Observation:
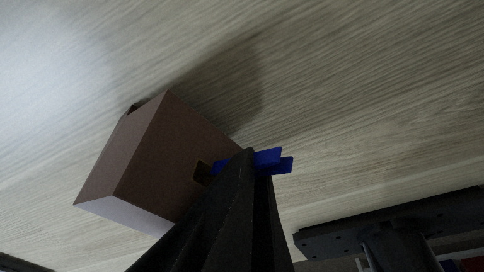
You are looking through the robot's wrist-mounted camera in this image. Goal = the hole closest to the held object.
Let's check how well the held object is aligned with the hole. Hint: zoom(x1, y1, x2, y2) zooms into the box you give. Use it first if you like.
zoom(170, 130, 290, 250)
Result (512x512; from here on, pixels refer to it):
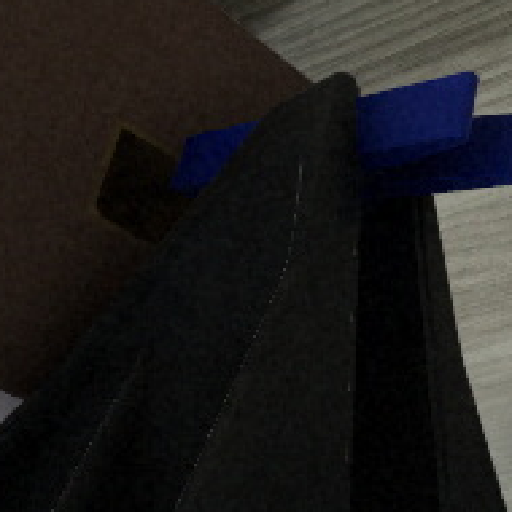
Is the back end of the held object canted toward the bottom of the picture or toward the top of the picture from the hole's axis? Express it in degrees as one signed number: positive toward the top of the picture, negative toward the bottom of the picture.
-2.3
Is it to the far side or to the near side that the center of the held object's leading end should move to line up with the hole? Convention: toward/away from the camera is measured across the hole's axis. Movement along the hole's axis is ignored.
Near side
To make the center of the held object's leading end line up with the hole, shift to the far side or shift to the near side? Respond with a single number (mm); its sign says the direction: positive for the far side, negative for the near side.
-7
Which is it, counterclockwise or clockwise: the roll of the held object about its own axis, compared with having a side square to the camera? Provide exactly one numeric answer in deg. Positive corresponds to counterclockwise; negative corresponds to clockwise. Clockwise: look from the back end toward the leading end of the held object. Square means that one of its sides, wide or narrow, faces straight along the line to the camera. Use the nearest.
-34.6
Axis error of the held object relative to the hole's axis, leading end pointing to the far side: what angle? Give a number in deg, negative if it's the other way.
1.6
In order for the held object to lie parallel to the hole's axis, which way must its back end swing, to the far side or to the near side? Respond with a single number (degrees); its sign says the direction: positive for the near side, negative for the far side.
-1.6
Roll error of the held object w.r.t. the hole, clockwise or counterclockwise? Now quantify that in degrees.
Counterclockwise, 0.4°
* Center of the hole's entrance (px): (149, 192)
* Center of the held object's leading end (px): (202, 179)
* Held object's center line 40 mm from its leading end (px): (457, 134)
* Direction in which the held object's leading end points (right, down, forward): [-0.73, 0.21, 0.65]
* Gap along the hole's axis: 3 mm
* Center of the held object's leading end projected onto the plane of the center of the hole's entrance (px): (187, 182)
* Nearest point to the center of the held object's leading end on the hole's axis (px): (164, 188)
